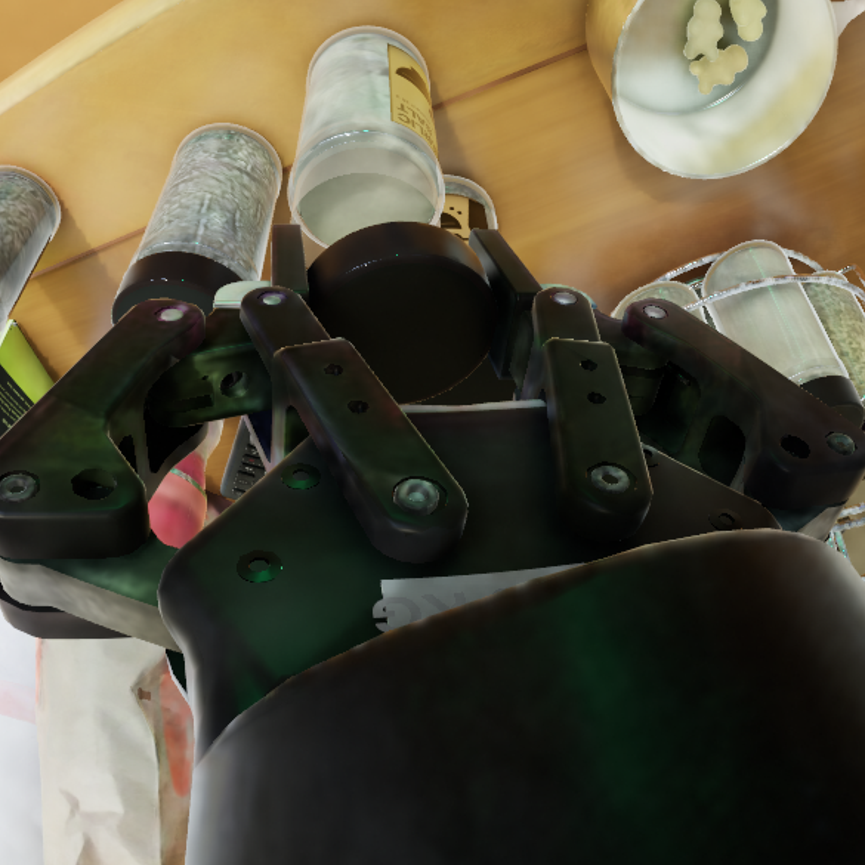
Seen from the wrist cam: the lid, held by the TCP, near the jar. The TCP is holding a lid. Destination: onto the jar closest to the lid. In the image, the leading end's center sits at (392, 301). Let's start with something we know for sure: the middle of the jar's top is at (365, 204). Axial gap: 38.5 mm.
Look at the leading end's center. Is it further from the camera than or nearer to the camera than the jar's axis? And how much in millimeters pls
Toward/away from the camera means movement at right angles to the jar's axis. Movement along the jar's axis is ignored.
nearer, 1.1 mm
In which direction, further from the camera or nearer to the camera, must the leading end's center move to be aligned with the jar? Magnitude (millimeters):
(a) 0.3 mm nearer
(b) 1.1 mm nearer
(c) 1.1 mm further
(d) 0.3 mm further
c
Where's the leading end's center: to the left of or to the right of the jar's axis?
right
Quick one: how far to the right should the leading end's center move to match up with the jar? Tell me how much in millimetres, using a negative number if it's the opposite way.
-7.0
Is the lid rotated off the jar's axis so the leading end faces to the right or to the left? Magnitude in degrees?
left, 8°
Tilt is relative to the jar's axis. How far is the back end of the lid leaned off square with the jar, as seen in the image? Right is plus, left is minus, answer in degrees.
8°
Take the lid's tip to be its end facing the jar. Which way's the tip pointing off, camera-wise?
Away from the camera.
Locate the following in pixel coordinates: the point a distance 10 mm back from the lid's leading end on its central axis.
(399, 330)
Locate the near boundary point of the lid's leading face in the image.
(393, 220)
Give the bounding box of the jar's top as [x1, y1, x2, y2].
[299, 148, 432, 254]
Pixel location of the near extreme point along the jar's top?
(365, 147)
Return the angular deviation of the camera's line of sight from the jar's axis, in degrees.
38°
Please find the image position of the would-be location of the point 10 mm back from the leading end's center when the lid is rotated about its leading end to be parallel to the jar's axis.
(392, 334)
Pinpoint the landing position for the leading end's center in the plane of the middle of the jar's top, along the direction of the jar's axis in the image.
(391, 201)
